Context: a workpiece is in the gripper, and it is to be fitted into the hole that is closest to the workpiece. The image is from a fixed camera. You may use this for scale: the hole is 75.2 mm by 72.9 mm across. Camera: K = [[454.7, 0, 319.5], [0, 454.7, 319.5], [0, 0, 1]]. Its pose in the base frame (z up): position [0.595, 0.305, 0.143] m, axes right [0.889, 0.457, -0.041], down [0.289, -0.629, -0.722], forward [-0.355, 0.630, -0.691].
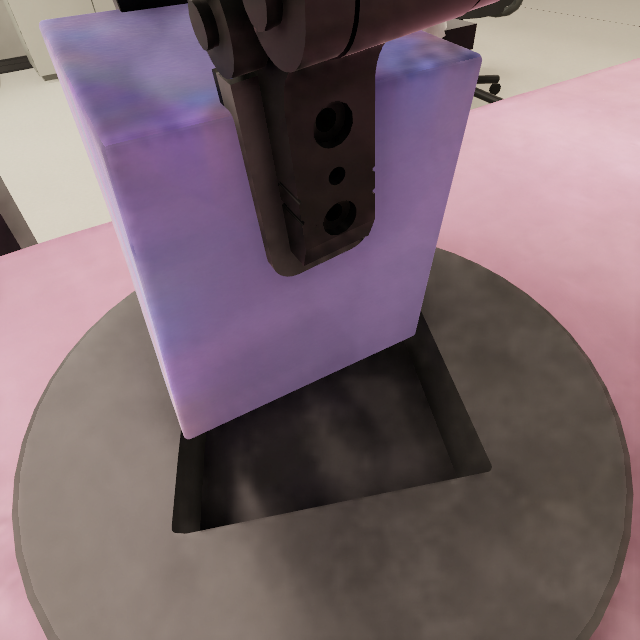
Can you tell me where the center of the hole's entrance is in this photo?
[317, 382]
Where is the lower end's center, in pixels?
[265, 307]
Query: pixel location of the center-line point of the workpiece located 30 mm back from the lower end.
[256, 230]
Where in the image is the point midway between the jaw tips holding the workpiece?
[248, 169]
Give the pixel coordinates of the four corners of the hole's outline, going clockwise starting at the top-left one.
[190, 313], [409, 285], [499, 480], [171, 534]
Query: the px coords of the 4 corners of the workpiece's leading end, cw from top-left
[128, 278], [316, 221], [421, 340], [186, 443]
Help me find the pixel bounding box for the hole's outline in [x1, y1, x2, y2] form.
[171, 285, 499, 534]
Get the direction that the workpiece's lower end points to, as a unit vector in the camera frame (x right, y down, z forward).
[0.00, 0.68, 0.73]
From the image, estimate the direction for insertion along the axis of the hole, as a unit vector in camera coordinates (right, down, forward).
[0.04, 0.72, 0.69]
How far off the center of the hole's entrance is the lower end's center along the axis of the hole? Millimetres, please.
5 mm
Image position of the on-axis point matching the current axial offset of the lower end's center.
[316, 371]
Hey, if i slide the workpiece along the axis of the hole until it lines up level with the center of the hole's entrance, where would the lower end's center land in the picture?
[267, 318]
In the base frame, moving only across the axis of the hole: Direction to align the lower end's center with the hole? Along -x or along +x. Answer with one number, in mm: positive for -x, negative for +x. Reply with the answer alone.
-27
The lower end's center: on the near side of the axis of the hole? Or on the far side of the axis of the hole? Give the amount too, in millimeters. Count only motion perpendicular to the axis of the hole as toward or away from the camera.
far side, 29 mm
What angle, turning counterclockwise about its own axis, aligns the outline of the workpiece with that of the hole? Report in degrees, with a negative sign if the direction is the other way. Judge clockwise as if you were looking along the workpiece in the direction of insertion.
-19
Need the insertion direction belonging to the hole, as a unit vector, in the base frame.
[0.00, 0.00, -1.00]
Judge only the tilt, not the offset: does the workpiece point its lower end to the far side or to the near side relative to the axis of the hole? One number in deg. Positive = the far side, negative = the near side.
3
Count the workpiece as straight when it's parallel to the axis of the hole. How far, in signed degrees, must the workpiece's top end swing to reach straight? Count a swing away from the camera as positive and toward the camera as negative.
+3°
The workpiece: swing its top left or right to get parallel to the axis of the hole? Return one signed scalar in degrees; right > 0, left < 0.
-2
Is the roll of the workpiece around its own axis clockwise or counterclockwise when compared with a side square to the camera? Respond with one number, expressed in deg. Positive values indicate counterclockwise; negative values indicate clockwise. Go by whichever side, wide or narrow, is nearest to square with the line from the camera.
18
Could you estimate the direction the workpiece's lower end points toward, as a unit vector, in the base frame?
[-0.06, 0.03, -1.00]
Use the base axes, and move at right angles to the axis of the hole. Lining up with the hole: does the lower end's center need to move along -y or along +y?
-y
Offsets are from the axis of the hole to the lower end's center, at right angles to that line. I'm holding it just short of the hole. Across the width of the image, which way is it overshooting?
To the left.
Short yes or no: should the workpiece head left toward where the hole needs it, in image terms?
No
